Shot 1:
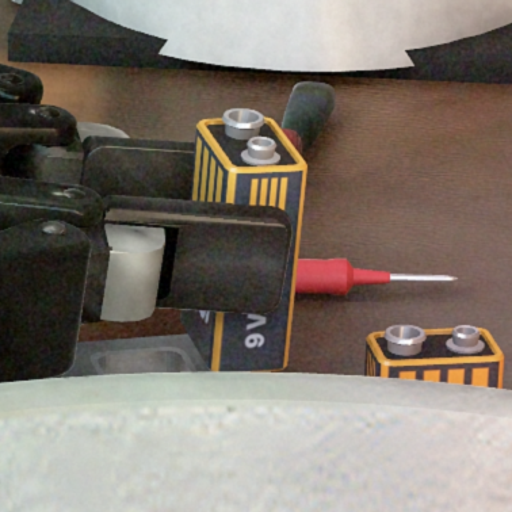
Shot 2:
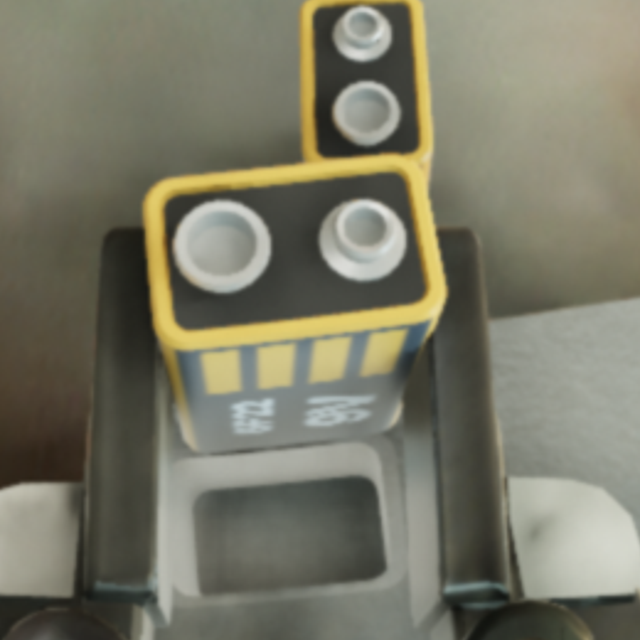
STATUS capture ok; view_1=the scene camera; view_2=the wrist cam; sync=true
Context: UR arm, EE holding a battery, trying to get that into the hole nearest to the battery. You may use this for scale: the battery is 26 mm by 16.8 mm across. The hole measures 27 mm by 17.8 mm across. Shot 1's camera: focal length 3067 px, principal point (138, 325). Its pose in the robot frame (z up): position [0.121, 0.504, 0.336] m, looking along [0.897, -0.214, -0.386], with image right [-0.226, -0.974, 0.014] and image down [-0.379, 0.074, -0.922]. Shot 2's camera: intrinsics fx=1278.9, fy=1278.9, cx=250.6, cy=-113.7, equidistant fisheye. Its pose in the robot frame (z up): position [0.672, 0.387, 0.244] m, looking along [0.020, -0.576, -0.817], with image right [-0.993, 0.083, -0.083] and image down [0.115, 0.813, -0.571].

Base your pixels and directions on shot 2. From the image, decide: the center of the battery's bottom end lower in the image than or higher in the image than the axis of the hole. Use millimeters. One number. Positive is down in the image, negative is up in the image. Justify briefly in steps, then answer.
Leading end at (285, 379), hole at (275, 519)
Gap along the axis ≈ 7.5 mm
Pushed straight in, it lands at (288, 392)
Its miss has a component of 127.5 px up in the image
Scale that way ≈ 7.71 px/mm
Offset = 127.5 / 7.71 = 16.5 mm
Final answer: -16.5
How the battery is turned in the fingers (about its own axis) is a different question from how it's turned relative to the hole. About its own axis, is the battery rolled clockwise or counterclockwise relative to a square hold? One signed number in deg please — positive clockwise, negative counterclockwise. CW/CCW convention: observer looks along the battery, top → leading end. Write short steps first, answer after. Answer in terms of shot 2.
Across its leading end, its midline runs from (177, 390) to (391, 365)
Square in the fingers, that would run from (177, 378) to (392, 377)
So it's rolled about 7° counterclockwise
Final answer: -7
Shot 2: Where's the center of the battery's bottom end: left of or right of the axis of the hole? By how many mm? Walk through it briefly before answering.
Leading end at (285, 379), hole at (275, 519)
Gap along the axis ≈ 7.5 mm
Pushed straight in, it lands at (288, 392)
Its miss has a component of 13.9 px right
Scale that way ≈ 8.06 px/mm
Offset = 13.9 / 8.06 = 1.7 mm
Final answer: Right, 1.7 mm
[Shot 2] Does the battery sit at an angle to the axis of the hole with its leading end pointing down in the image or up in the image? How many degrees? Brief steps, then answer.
Leading end at (285, 379)
30 mm back along its center line: (289, 300)
If it were straight, that would be at (267, 313)
The difference has a component of 12.3 px up in the image
At about 9.52 px/mm, that's 12.3 / 9.52 = 1.3 mm
Its top leans asin(1.3 / 30) = 2° that way, so its leading end points down in the image
Final answer: Down, 2 degrees
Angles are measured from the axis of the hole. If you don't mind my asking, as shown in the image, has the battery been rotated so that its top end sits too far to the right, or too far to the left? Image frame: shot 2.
Its top end sits 4° too far to the right.
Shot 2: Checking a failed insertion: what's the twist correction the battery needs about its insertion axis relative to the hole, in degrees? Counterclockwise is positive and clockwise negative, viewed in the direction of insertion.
-2°
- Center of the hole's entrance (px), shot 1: (151, 378)
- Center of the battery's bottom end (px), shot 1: (233, 344)
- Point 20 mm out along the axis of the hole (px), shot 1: (152, 288)
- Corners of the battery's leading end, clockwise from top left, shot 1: (176, 318), (253, 314), (291, 371), (211, 376)
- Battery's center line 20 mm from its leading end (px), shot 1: (241, 256)
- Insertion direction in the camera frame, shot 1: [-0.01, 0.92, 0.39]
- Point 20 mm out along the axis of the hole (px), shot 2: (263, 499)
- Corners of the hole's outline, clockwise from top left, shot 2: (161, 460), (377, 439), (394, 577), (171, 597)
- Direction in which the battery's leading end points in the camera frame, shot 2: [0.01, 0.61, 0.79]
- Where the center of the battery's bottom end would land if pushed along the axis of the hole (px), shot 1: (232, 378)
